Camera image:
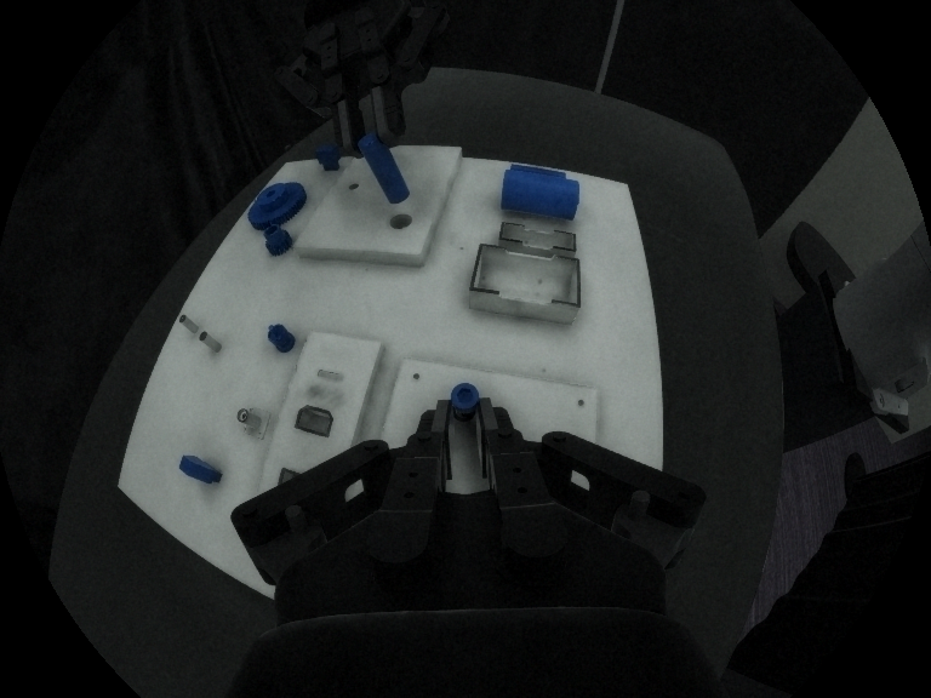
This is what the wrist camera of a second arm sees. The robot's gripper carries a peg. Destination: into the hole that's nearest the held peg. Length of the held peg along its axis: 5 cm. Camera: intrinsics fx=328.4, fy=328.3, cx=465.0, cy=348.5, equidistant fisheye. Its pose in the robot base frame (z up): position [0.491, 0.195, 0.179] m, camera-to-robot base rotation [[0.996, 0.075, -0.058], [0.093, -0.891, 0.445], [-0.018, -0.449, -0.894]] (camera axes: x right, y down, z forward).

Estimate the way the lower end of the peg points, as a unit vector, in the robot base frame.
[0.22, 0.05, -0.98]

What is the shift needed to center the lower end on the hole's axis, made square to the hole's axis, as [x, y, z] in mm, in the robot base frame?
[-2.5, -0.6, 0.0]

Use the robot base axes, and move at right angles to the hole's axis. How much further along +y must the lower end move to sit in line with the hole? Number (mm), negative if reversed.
-0.6

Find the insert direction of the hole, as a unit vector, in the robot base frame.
[0.00, 0.00, -1.00]

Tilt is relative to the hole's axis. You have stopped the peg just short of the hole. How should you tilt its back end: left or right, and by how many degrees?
Right, 12.7°

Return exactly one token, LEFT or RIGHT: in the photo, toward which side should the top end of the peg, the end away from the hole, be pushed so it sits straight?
RIGHT
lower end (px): x=399, y=196
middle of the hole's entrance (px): x=400, y=221
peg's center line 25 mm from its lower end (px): x=385, y=169
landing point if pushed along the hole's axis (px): x=404, y=220
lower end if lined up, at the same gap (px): x=395, y=197
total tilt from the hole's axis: 12.8°
